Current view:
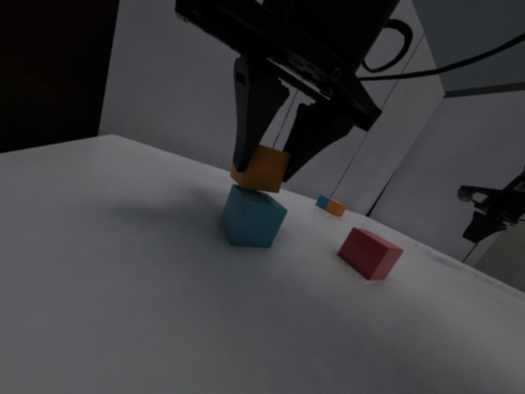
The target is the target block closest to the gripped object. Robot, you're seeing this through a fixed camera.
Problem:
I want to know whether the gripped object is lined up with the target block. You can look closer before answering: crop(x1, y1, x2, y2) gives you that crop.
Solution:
crop(190, 110, 300, 220)
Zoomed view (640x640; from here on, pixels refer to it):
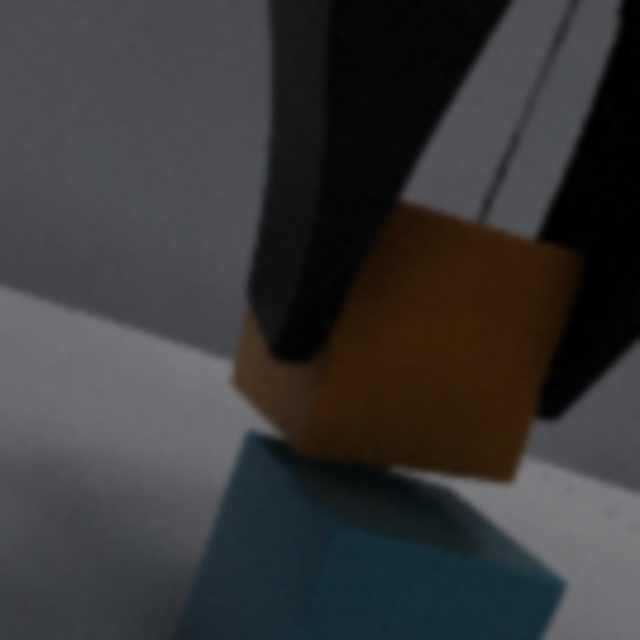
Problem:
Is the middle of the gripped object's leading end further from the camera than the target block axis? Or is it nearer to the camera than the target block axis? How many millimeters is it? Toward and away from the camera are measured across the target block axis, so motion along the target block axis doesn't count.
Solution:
Unclear from this view: probably between 23.0 mm further and 38.0 mm further. I'd look again from closer, or from another side.
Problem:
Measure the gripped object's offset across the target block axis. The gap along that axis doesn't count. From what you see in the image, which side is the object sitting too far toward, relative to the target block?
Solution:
The left
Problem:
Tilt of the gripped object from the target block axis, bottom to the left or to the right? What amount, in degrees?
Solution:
right, 6 degrees
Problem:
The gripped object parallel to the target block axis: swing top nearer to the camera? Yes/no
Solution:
no
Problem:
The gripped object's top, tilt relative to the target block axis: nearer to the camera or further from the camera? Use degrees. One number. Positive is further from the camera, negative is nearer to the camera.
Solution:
-4
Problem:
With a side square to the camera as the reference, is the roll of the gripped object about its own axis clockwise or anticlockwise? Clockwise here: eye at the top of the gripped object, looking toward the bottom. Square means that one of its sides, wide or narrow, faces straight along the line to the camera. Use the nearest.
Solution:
anticlockwise
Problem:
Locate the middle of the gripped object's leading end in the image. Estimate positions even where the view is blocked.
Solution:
(365, 433)
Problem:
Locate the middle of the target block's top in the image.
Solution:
(402, 501)
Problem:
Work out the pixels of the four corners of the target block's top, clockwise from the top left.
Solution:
(245, 426), (449, 486), (574, 582), (334, 523)
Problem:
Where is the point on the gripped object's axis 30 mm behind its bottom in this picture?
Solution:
(410, 267)
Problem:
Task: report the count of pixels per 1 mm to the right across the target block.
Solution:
6.5
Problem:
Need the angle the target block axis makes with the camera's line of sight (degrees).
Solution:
78 degrees
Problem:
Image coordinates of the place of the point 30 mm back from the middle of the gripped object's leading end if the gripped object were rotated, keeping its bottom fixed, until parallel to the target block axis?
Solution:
(429, 274)
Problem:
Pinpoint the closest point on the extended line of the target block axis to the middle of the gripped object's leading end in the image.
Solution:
(411, 480)
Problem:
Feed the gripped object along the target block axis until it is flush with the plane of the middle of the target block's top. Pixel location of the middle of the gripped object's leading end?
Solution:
(358, 451)
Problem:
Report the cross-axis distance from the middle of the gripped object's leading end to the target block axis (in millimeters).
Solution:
26.9 mm
